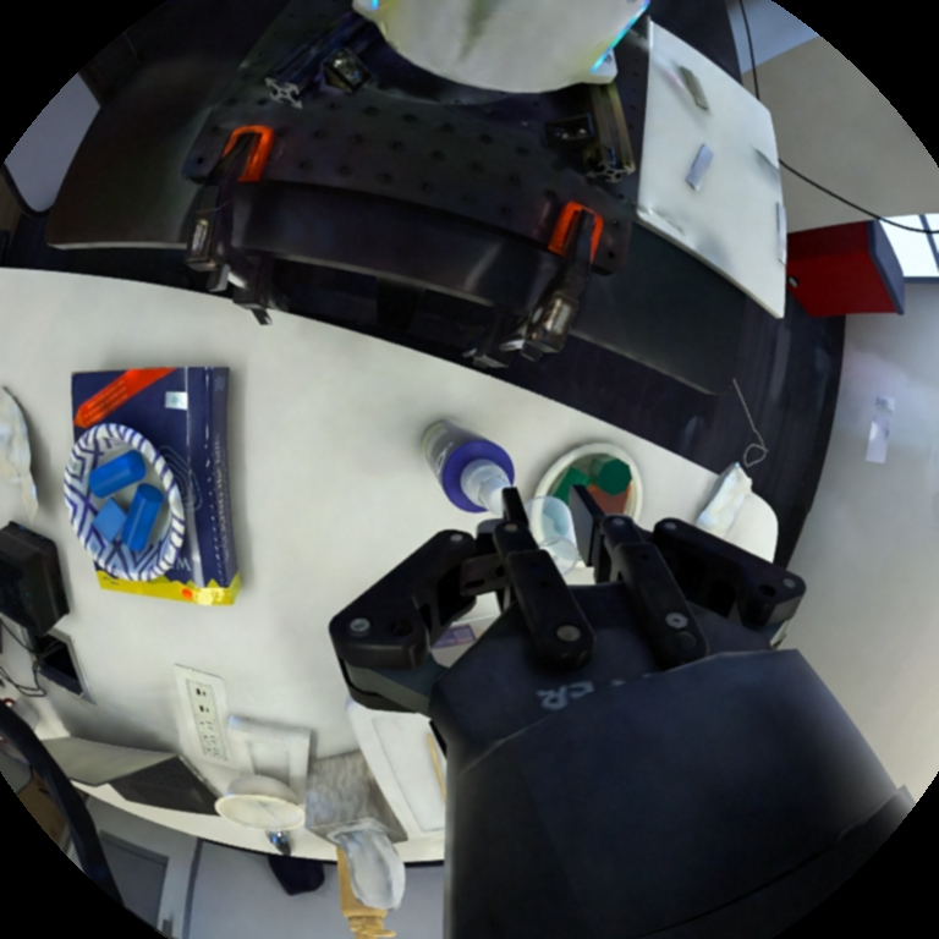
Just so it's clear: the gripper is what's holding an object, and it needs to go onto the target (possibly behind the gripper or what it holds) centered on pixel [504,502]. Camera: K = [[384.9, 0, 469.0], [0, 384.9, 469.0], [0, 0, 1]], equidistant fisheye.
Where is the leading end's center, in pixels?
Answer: (543, 521)
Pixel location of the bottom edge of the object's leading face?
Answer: (541, 546)
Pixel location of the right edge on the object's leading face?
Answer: (570, 522)
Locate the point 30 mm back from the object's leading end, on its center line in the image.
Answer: (554, 556)
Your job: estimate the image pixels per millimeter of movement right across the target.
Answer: 1.8
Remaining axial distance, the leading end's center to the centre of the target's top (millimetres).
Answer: 39.8 mm
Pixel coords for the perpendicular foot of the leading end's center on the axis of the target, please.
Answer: (531, 529)
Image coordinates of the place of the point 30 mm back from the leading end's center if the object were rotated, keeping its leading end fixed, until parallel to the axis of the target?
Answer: (574, 549)
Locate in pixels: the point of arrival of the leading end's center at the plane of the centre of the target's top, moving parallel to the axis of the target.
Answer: (513, 495)
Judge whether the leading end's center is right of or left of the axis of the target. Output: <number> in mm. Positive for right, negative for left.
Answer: 5.4
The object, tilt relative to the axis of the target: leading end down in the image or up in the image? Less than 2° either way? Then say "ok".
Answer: Up
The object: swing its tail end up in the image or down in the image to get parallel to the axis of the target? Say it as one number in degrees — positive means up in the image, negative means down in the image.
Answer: 5
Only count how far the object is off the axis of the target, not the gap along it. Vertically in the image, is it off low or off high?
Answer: High
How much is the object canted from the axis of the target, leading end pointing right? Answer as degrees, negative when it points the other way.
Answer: 15
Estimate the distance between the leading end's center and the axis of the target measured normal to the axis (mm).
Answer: 6.2 mm
